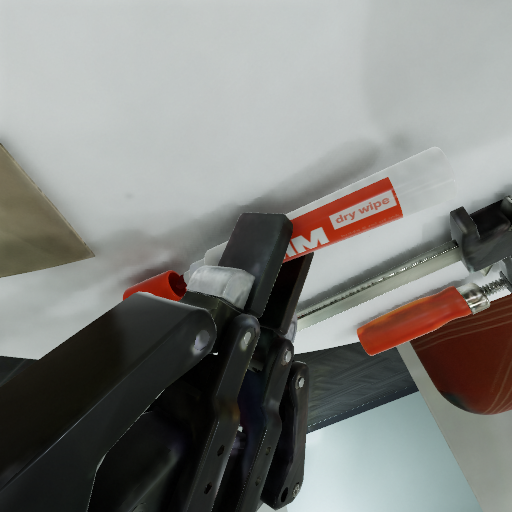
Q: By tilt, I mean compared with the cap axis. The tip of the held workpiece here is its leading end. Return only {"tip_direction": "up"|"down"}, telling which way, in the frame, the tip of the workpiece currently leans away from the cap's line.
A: {"tip_direction": "up"}

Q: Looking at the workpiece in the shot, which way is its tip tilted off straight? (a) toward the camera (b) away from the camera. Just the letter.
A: b

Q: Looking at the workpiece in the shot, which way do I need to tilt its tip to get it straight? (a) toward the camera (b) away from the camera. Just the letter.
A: a

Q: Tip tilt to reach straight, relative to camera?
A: 6° toward the camera.
